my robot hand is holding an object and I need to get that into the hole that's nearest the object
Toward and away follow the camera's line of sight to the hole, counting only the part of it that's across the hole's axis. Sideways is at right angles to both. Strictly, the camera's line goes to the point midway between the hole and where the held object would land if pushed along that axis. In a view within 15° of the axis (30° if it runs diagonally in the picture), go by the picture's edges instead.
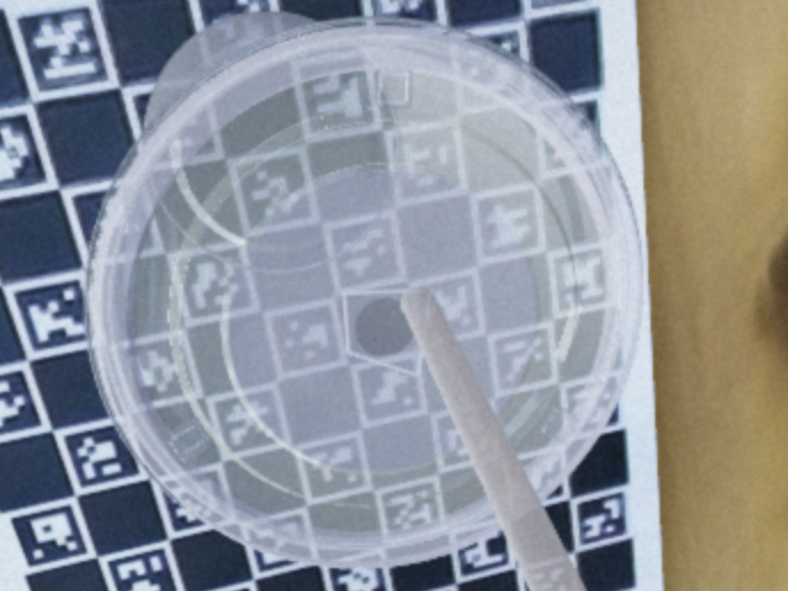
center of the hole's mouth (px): (394, 329)
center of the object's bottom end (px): (418, 302)
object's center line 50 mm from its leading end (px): (482, 435)
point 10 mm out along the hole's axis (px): (406, 350)
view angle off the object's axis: 23.1°
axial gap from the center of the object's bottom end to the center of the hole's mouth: 14.6 mm
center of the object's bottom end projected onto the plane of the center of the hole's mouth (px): (399, 273)
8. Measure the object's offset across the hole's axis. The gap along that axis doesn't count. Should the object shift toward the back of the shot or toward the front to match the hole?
Toward the back
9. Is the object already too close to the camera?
Yes
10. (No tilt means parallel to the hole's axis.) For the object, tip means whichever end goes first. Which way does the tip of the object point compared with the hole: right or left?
Right
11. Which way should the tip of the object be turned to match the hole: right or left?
Left
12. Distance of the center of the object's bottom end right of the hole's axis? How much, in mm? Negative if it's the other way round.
6.0
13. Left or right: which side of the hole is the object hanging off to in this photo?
right
